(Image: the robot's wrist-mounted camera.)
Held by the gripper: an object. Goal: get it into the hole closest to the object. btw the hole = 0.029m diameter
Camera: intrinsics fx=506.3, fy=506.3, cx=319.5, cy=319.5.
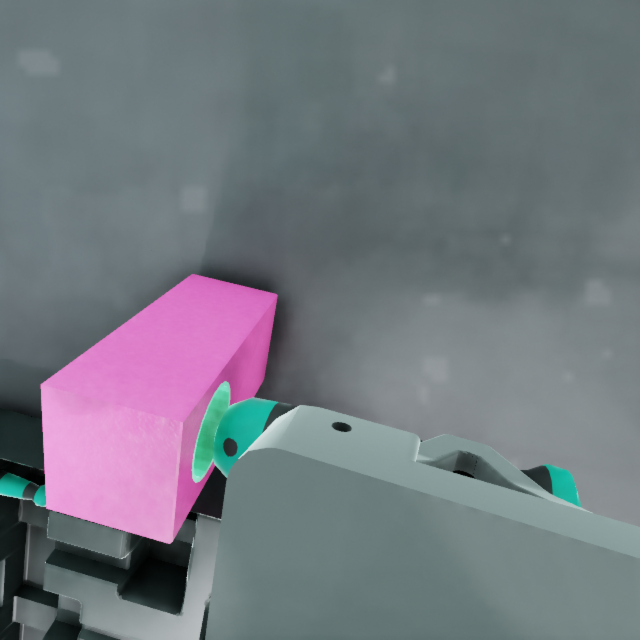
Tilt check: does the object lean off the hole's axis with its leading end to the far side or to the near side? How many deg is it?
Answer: 6 degrees to the far side
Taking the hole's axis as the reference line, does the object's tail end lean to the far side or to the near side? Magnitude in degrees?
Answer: 6 degrees to the near side
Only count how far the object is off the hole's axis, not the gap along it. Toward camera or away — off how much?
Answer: 2.5 mm away from the camera.
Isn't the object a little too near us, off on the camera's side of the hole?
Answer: No
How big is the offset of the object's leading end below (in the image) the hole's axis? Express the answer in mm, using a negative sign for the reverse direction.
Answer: 0.1
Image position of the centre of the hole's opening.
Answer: (212, 430)
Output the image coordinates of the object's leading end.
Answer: (220, 433)
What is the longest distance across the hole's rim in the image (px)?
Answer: 95
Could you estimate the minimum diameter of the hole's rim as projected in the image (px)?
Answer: 21
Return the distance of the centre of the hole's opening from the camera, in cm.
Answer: 16.7 cm
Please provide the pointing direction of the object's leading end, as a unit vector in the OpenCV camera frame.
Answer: [-0.97, -0.19, 0.18]
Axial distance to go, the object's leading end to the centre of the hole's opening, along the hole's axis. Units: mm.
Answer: 2.1 mm
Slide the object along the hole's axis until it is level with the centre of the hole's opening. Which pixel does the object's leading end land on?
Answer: (214, 431)
